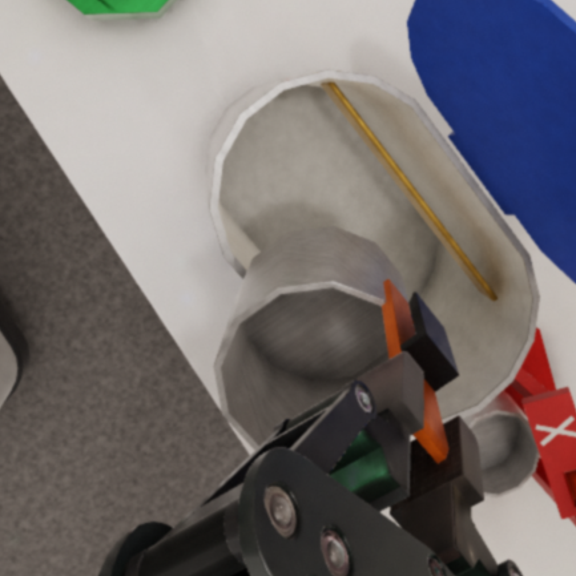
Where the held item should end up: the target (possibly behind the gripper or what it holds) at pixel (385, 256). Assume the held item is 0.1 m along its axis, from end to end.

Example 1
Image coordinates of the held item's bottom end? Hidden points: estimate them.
(322, 306)
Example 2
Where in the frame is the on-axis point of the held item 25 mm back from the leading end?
(320, 341)
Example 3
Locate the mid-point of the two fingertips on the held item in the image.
(409, 415)
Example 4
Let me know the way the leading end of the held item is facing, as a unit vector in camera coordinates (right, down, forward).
[-0.06, -0.22, 0.97]
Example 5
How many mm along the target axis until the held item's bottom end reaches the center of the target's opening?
12.1 mm
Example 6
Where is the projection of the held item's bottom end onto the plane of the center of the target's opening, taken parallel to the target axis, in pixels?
(316, 296)
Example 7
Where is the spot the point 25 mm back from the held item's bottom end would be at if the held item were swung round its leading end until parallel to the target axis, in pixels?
(336, 330)
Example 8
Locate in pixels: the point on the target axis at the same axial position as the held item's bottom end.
(394, 263)
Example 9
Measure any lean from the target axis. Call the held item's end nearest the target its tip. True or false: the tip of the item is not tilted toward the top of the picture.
False
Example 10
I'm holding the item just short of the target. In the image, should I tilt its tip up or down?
Down
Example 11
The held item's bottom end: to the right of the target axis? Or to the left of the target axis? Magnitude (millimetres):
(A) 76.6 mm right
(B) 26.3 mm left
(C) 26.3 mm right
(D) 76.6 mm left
B
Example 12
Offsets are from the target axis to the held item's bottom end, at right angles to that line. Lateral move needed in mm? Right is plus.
26.3 mm
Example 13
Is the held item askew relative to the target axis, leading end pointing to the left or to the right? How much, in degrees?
11° right
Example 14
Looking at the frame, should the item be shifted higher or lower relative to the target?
Higher
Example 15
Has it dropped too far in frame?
Yes
